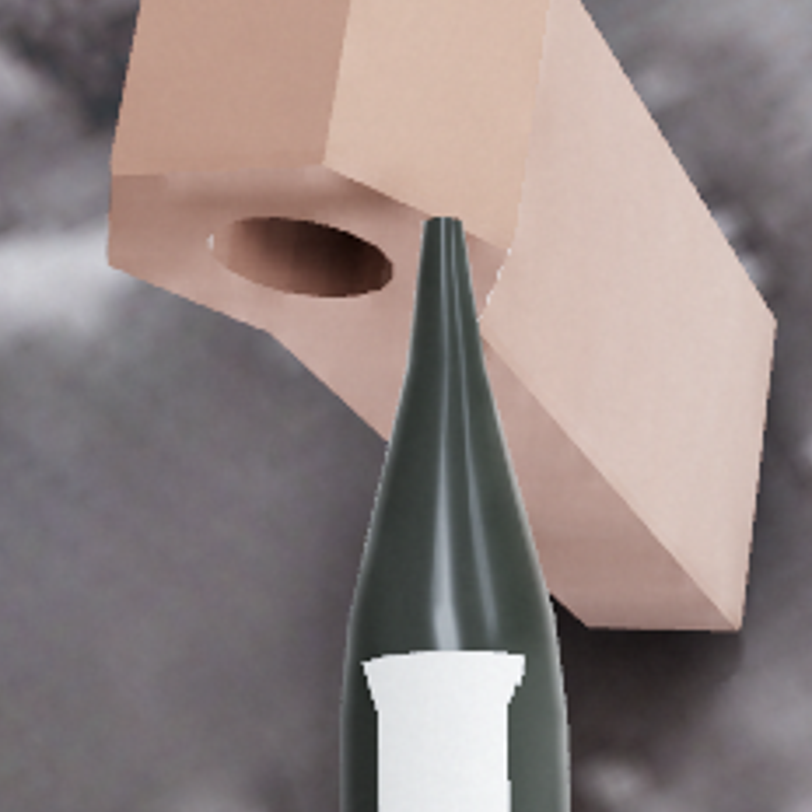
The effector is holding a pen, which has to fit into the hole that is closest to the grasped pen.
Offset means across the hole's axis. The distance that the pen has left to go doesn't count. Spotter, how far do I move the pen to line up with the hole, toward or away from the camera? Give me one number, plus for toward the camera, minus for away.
-9.1 mm

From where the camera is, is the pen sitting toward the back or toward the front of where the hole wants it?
front

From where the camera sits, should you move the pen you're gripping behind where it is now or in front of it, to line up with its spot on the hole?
Behind

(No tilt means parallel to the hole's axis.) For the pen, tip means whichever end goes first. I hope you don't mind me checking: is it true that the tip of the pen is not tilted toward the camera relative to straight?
No

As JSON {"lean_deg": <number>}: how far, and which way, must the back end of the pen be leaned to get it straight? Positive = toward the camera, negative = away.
{"lean_deg": 5}

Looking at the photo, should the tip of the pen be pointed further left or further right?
It should be pointed further right.

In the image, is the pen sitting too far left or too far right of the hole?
Right
